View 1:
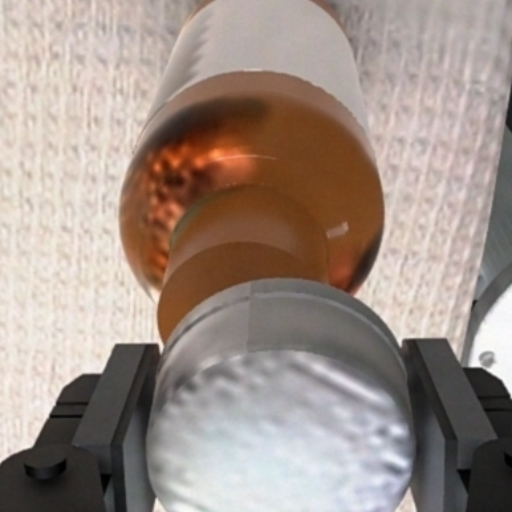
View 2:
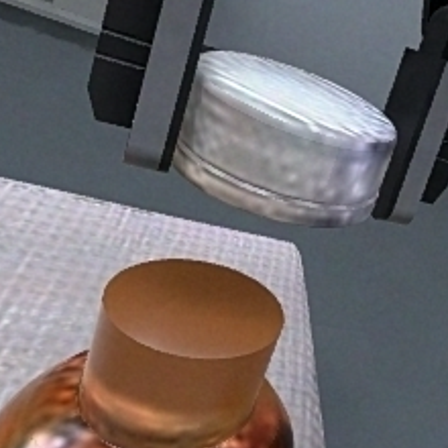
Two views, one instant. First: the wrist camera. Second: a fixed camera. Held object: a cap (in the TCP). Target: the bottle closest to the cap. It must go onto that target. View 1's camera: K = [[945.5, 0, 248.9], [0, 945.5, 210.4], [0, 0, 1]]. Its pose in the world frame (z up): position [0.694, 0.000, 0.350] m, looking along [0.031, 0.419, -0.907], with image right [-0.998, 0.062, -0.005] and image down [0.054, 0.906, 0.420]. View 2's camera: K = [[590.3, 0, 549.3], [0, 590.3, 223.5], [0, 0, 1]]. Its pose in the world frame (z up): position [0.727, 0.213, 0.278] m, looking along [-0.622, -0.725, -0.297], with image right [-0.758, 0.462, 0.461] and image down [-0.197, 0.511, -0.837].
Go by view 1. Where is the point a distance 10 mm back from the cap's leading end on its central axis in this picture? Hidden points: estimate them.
(282, 425)
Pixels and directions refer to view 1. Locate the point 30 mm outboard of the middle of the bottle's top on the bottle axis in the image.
(242, 414)
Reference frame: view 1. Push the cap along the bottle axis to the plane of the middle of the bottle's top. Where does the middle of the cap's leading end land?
(277, 293)
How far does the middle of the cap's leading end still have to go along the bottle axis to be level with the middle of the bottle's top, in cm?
3.07 cm
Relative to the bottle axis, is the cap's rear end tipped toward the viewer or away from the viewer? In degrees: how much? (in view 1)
0 deg
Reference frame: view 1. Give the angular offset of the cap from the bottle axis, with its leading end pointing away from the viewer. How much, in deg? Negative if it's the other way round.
0
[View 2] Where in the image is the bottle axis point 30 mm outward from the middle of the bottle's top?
(244, 183)
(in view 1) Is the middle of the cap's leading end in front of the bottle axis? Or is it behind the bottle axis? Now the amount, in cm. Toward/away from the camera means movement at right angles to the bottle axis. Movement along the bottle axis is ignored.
0.59 cm in front
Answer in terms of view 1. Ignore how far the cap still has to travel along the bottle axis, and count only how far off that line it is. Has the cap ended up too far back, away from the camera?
No
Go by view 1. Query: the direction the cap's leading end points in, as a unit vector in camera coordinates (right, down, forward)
[0.01, -0.41, 0.91]
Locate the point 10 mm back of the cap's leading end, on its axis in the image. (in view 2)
(293, 134)
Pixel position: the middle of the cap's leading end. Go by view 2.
(277, 176)
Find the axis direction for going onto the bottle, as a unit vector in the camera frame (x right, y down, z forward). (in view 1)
[0.01, -0.42, 0.91]
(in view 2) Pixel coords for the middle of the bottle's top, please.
(200, 304)
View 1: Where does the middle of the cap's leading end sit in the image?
(281, 387)
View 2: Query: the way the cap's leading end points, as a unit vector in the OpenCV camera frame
[-0.45, 0.84, 0.29]
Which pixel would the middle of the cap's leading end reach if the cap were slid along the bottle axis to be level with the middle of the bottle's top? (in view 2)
(233, 293)
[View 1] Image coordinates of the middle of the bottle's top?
(243, 319)
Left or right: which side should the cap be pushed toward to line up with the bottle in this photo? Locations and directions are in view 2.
left
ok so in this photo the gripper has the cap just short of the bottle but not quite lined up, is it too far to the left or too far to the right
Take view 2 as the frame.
too far to the right
